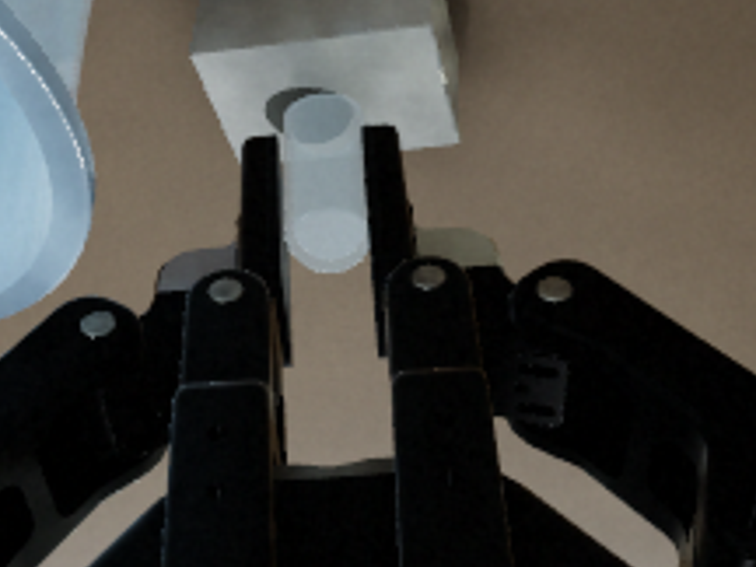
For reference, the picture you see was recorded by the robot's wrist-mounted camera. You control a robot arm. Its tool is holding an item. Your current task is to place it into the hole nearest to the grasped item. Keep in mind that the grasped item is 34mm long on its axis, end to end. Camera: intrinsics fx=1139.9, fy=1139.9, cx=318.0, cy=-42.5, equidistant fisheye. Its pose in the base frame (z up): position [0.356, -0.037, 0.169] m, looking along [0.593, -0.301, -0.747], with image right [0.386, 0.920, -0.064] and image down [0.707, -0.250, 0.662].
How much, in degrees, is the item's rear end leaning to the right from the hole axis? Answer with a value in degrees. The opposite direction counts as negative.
4.1
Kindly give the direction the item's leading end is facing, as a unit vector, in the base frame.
[0.19, -0.17, -0.97]
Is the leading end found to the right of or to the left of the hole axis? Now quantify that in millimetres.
3 mm right
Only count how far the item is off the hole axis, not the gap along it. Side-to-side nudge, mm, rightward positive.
-3 mm
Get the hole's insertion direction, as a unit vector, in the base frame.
[0.00, 0.00, -1.00]
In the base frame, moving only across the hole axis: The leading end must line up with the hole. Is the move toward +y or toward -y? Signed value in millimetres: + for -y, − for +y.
3
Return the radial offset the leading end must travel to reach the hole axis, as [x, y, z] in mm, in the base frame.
[-0.4, -3.3, 0.0]
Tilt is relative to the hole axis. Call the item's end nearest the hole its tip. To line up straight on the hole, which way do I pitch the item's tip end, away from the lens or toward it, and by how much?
Toward the lens, 14.4°
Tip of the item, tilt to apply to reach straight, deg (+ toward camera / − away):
14.4°
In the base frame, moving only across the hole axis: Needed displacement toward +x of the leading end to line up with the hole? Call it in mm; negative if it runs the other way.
0
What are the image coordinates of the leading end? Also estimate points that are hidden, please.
[324, 124]
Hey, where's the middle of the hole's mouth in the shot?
[308, 115]
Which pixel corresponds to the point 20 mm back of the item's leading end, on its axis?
[327, 189]
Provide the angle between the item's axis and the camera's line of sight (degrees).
35.8
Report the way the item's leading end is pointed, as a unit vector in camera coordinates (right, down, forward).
[-0.02, -0.46, 0.89]
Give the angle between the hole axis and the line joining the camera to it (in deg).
49.6
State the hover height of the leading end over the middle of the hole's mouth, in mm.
3
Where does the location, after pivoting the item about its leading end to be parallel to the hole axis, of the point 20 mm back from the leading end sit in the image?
[317, 208]
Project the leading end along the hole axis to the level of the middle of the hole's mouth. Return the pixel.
[325, 113]
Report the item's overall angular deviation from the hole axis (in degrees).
15.0
